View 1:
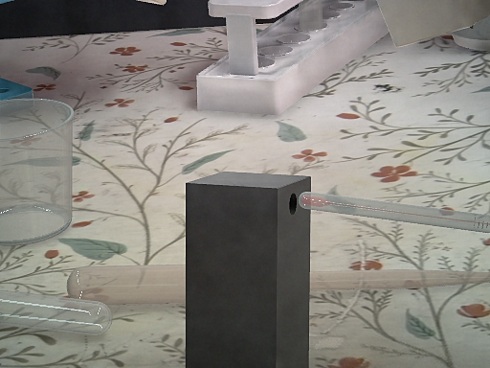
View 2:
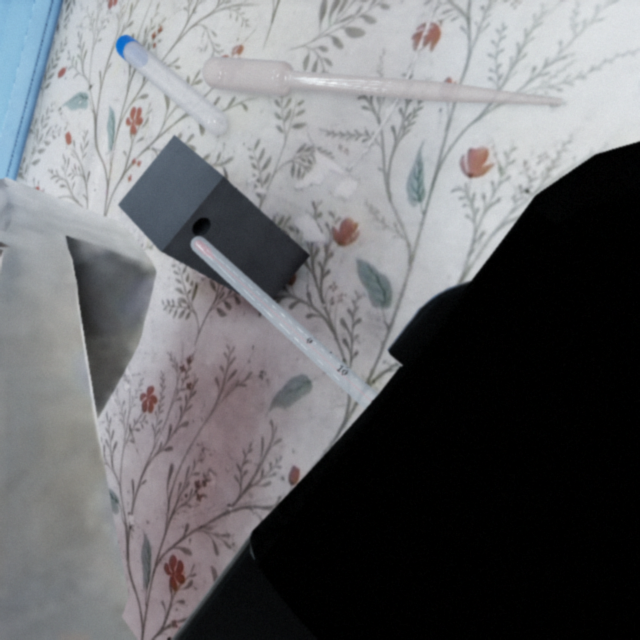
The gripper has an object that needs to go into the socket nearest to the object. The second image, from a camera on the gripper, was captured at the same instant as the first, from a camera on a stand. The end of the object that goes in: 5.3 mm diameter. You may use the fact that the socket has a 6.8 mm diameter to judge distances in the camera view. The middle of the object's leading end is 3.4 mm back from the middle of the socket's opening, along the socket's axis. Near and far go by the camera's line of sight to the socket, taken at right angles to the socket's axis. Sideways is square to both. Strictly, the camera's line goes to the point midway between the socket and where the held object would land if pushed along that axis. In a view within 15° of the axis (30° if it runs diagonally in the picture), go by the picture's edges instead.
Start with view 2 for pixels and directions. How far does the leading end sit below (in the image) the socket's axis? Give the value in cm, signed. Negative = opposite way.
0.47

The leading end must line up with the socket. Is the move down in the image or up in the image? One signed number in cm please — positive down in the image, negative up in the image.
-0.47

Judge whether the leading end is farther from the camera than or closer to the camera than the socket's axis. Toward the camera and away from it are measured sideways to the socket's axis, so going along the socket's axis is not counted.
closer

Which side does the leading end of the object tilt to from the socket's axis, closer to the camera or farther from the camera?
closer

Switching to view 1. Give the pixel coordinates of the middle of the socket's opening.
[292, 203]

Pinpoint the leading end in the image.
[298, 199]

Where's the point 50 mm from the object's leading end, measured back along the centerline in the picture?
[459, 220]

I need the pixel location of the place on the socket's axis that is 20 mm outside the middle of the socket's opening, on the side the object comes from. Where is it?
[355, 207]

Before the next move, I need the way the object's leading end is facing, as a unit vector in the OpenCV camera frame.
[-0.94, -0.12, 0.32]

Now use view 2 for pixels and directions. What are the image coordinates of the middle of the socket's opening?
[201, 226]

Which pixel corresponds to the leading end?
[194, 240]

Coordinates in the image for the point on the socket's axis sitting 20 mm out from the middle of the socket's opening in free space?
[236, 260]

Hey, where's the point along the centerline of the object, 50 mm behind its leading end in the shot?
[300, 336]

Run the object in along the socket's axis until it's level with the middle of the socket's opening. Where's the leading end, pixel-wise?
[188, 234]

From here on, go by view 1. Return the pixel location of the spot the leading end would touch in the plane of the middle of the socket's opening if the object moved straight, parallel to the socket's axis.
[288, 198]

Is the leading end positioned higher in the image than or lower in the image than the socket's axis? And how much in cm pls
higher, 0.16 cm

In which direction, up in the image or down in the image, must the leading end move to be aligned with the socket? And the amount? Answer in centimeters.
down, 0.16 cm
